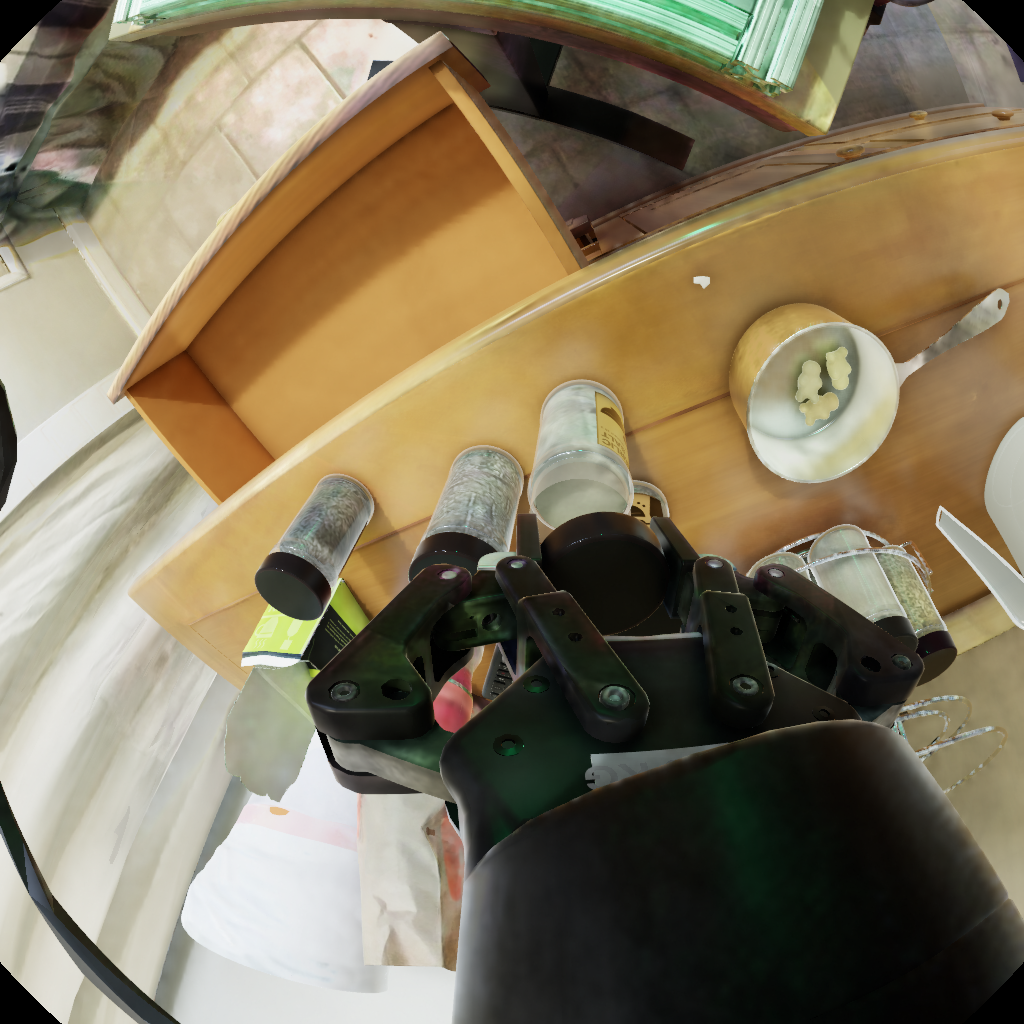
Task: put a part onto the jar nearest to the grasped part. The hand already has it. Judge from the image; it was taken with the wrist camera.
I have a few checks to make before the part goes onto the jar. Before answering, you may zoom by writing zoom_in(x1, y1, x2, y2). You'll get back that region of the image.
zoom_in(530, 420, 760, 650)
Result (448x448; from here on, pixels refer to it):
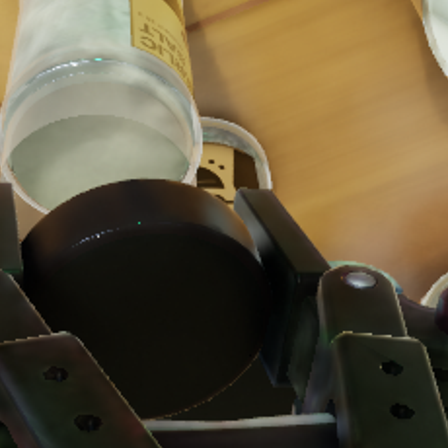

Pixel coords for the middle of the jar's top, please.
(98, 156)

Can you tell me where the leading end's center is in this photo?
(133, 284)

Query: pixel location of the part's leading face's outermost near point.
(134, 177)

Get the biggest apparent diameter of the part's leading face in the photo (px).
253 px

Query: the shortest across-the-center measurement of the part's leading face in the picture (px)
193 px

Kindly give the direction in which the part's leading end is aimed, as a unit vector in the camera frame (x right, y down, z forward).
[0.00, -0.54, 0.84]

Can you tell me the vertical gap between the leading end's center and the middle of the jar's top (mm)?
38.5 mm

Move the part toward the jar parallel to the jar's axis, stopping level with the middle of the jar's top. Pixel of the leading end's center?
(131, 152)

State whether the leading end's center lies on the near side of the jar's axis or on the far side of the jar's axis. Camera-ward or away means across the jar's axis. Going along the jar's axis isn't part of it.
Near side

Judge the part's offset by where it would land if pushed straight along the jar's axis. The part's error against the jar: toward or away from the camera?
Toward

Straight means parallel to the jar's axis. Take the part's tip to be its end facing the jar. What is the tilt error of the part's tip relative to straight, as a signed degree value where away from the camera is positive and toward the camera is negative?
+6°

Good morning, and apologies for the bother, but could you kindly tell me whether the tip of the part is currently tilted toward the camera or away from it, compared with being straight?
Away

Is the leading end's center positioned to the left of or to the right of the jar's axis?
Right
